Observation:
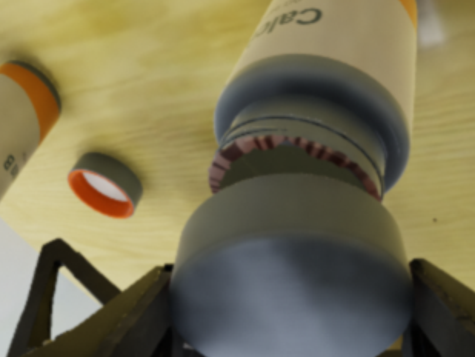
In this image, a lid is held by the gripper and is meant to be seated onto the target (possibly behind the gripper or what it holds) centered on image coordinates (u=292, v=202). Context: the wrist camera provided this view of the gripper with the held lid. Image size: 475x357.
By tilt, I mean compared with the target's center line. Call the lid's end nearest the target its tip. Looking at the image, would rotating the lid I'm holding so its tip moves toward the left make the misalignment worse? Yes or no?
Yes
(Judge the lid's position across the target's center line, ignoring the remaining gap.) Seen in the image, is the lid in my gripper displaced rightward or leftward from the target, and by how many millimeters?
Rightward, 3.5 mm
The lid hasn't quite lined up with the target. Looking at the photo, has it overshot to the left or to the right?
It has overshot to the right.
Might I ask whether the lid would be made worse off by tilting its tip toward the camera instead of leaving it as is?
No
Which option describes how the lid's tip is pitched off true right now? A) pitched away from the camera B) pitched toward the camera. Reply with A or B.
A
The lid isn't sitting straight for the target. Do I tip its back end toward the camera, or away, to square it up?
Away
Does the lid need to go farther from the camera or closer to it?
Closer to the camera, by 7.1 mm.
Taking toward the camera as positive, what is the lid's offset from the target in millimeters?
-7.1 mm
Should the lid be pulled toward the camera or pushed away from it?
pulled
